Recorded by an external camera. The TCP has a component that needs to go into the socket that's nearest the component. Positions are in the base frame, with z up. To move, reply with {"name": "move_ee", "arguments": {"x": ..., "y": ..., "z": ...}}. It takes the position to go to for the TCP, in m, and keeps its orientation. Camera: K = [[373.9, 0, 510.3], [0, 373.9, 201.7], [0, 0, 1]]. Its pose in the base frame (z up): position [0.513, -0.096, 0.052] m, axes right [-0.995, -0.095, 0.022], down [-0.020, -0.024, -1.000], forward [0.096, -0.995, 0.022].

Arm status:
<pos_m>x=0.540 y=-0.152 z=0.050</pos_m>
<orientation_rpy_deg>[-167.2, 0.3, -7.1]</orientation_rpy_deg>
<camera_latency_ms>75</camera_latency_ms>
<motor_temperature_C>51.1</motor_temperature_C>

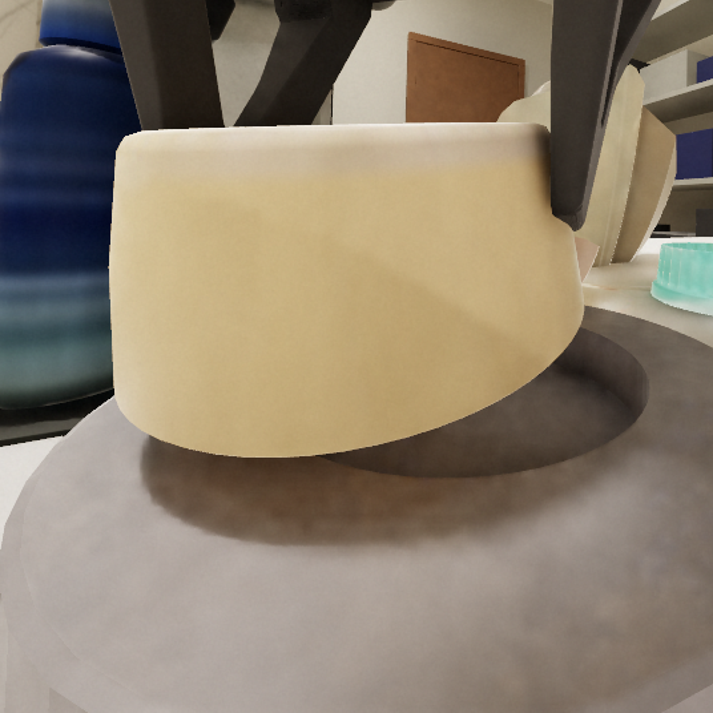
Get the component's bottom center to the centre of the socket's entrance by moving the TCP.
{"name": "move_ee", "arguments": {"x": 0.529, "y": -0.164, "z": 0.036}}
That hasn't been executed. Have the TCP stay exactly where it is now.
{"name": "move_ee", "arguments": {"x": 0.540, "y": -0.152, "z": 0.050}}
